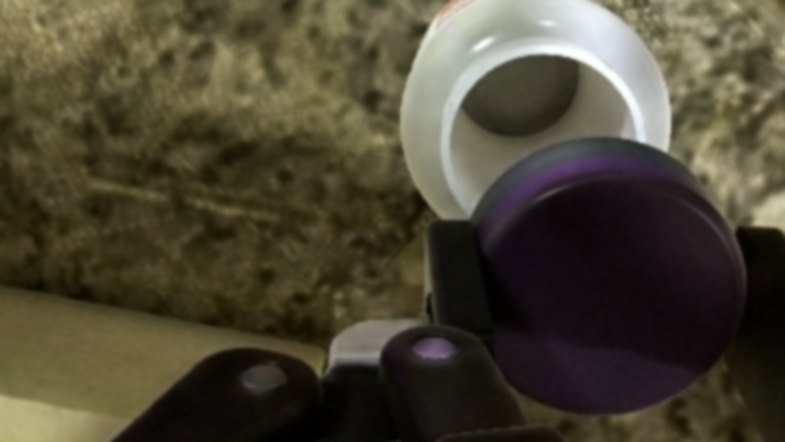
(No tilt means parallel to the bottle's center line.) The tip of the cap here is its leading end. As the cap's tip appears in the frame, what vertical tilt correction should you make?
Tip tilted down
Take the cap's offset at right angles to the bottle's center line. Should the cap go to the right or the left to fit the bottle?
It should go to the left.
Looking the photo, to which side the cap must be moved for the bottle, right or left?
Left
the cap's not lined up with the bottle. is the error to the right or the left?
to the right
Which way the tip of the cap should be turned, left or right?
It should be turned to the right.
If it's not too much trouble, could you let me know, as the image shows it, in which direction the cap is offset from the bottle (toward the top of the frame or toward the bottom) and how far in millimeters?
Toward the bottom of the frame, 13.3 mm
